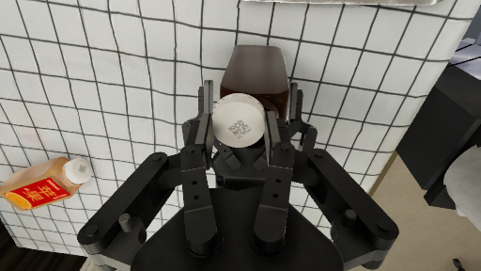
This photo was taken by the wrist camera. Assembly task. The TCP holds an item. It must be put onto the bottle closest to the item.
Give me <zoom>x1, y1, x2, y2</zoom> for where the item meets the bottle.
<zoom>190, 30, 320, 160</zoom>
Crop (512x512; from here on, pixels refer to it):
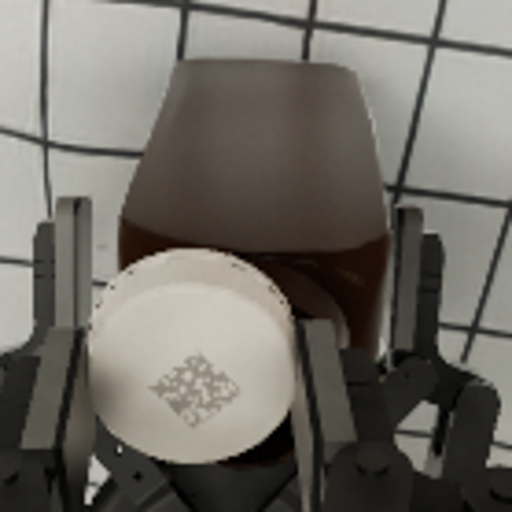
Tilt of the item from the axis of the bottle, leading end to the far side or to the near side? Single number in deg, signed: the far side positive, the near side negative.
-1
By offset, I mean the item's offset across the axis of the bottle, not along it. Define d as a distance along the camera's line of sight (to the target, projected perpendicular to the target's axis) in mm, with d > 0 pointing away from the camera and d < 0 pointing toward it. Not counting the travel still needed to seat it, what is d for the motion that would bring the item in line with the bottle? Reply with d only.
16
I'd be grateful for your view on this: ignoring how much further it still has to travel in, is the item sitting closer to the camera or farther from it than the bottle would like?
closer
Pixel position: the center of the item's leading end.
[192, 342]
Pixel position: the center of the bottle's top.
[244, 405]
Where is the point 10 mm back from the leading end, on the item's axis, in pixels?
[191, 372]
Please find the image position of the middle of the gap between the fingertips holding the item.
[192, 384]
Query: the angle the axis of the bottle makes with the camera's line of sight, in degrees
34
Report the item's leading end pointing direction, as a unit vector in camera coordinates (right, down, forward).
[0.01, -0.58, 0.81]
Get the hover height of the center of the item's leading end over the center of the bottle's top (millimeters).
5
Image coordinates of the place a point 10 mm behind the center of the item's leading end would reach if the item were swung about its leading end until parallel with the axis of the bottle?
[187, 371]
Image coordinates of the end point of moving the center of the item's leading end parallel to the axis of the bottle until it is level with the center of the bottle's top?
[194, 328]
